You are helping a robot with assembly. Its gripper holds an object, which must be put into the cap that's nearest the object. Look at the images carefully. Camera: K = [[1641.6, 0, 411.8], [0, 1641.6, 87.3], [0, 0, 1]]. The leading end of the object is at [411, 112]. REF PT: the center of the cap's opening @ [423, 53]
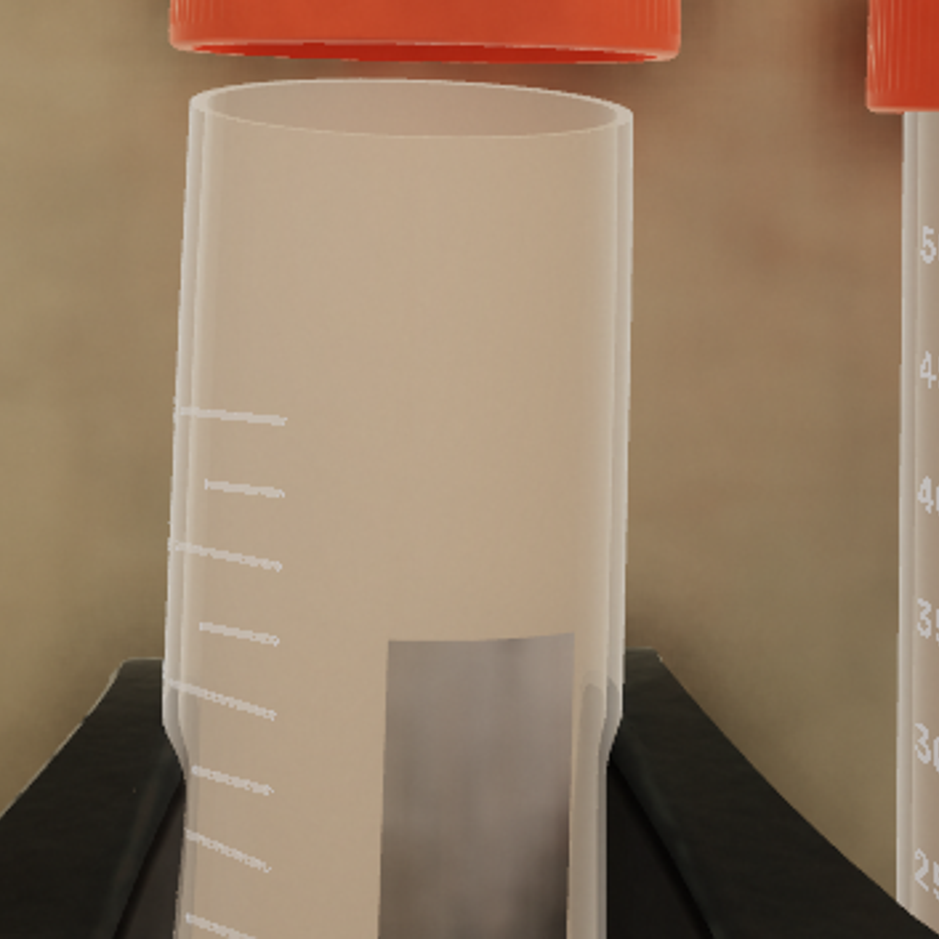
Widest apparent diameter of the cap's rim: 468 px
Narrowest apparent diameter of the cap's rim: 18 px
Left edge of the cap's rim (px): [191, 49]
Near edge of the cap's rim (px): [425, 43]
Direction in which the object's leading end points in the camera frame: [0.03, -0.99, 0.14]
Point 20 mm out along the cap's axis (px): [418, 343]
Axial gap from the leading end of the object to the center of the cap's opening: 4.1 mm
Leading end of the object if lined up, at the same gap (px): [422, 112]
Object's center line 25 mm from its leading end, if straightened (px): [404, 482]
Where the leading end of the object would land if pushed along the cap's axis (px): [412, 52]
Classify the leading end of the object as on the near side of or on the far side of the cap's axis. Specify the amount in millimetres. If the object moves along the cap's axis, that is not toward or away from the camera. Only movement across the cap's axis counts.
Unclear from this view: somewhere between 12.0 mm to the near side and 8.0 mm to the far side. A closer look or another angle would help.
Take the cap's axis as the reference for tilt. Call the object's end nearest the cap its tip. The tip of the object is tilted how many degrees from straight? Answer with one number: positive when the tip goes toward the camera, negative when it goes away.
-7.3°
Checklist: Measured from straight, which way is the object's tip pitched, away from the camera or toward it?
The tip is pitched 7.3° away from the camera.
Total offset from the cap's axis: 2.3 mm
